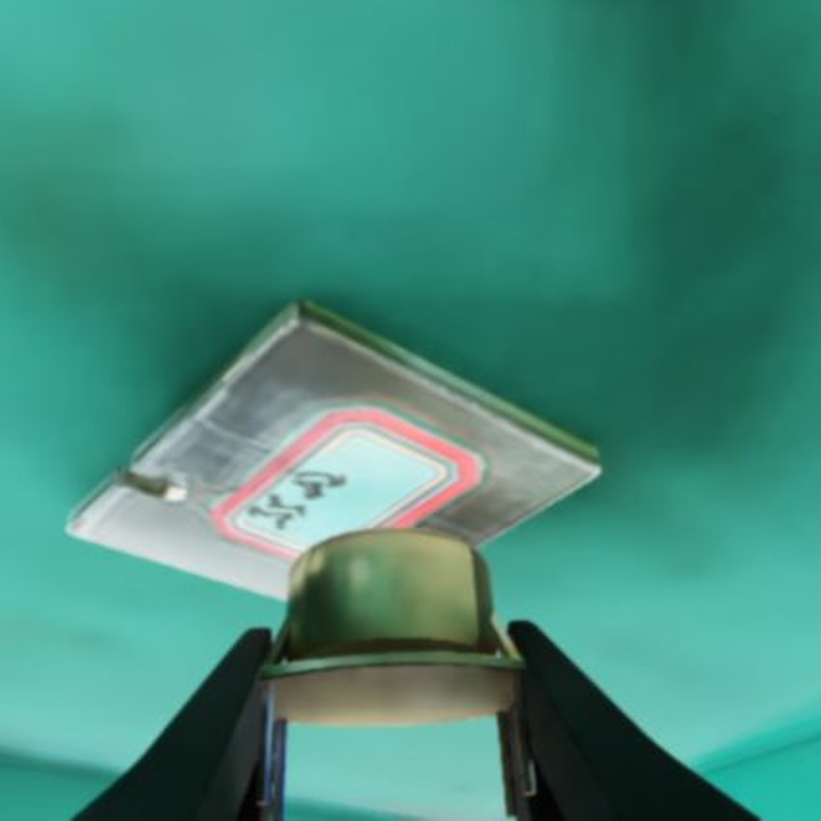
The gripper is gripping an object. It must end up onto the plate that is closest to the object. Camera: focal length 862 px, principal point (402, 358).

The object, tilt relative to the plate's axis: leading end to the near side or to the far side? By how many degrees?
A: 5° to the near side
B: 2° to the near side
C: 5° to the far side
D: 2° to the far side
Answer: A

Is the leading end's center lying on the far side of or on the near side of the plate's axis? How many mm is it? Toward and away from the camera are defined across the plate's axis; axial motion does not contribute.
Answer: 0.8 mm to the near side
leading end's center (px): (388, 561)
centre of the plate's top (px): (323, 505)
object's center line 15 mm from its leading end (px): (391, 677)
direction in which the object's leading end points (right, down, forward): [-0.04, -0.81, 0.59]
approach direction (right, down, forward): [-0.02, -0.75, 0.66]
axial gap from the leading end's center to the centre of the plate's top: 9.0 mm
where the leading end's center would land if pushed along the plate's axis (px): (387, 502)
